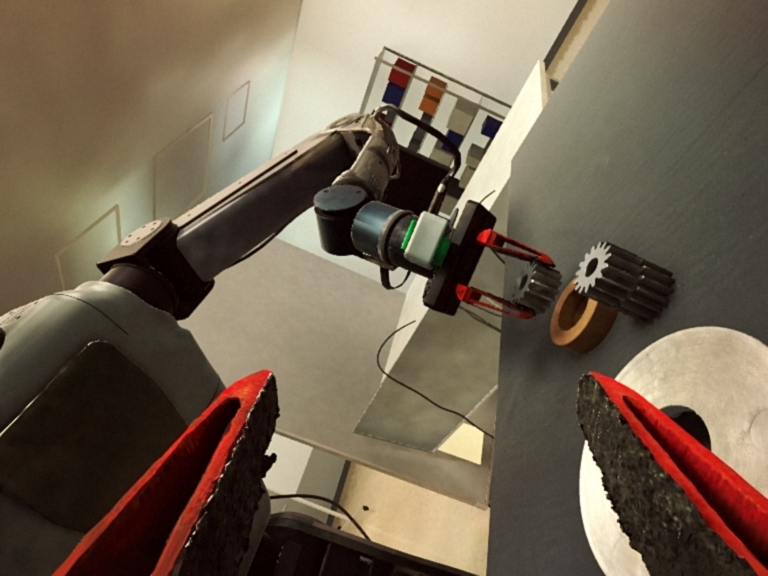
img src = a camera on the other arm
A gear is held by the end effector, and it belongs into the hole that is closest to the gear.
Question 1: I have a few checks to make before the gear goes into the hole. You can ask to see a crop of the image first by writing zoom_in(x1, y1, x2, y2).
zoom_in(500, 230, 600, 330)
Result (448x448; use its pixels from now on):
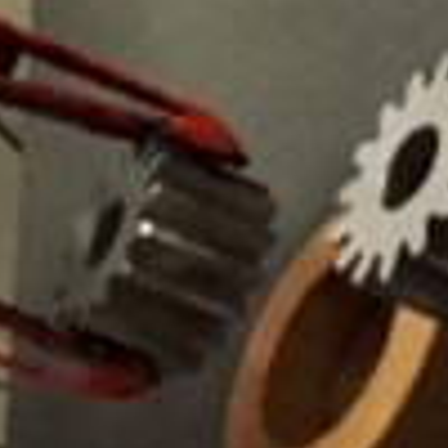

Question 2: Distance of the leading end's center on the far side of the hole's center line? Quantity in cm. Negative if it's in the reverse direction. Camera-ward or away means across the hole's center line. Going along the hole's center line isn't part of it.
+0.34

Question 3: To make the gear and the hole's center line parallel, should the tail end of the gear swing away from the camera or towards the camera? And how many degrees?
towards, 1.1°

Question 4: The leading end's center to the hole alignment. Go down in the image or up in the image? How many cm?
down, 0.33 cm

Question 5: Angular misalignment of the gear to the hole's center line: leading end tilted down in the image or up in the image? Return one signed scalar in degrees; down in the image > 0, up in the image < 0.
-0.9
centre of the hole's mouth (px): [327, 348]
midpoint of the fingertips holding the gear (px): [202, 274]
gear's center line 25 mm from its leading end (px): [105, 234]
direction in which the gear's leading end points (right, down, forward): [0.92, 0.38, 0.05]
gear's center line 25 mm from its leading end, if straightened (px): [107, 232]
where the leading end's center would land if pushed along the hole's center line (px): [327, 330]
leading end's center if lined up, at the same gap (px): [217, 300]
